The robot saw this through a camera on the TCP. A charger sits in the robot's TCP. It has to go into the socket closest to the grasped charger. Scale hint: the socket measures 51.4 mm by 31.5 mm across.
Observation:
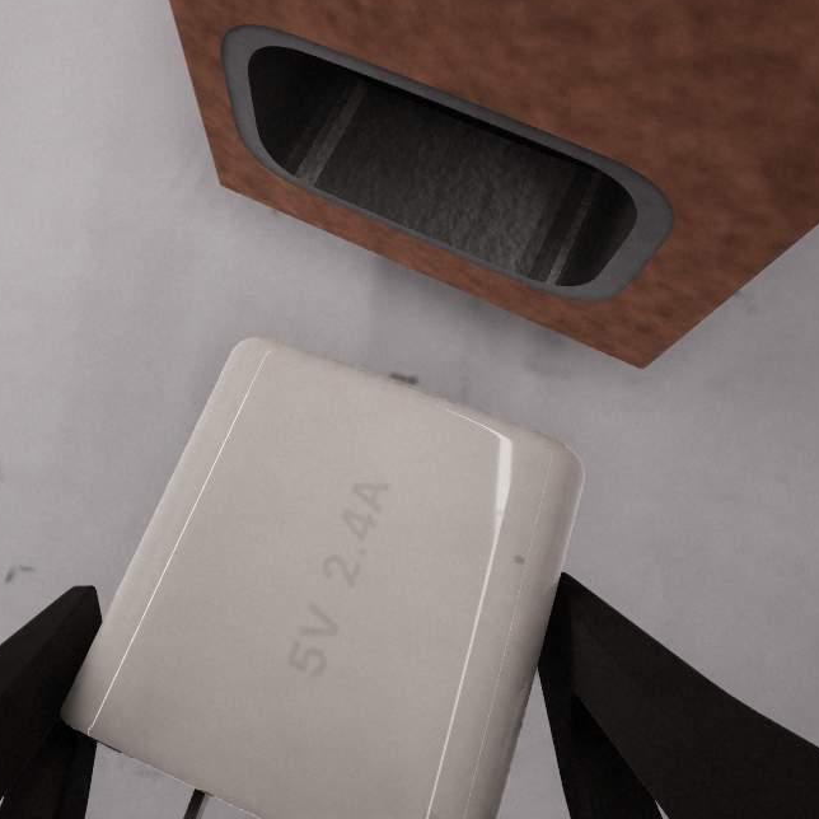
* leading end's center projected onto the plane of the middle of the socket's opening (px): [476, 260]
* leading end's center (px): [401, 418]
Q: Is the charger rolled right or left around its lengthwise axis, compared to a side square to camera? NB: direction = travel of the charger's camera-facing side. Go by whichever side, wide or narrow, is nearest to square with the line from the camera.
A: left
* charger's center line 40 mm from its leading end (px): [292, 715]
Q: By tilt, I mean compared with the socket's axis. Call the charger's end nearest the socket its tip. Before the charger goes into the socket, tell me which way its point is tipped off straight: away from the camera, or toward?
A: Away
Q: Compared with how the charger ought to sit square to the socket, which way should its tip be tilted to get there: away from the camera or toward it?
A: Toward it
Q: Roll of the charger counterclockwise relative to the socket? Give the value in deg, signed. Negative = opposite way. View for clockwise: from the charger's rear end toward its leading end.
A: 2
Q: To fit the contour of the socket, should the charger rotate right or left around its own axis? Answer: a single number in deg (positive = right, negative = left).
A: 2
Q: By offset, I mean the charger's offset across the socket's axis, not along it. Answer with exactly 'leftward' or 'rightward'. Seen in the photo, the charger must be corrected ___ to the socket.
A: leftward
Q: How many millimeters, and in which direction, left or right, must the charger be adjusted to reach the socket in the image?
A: 11.5 mm, left
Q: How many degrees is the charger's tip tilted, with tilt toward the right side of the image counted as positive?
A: -5°
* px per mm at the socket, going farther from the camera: 3.9
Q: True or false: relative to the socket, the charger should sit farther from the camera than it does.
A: False
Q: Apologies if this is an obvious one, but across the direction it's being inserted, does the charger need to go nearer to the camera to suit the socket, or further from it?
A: nearer
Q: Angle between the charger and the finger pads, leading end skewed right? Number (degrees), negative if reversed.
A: 23
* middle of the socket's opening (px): [425, 176]
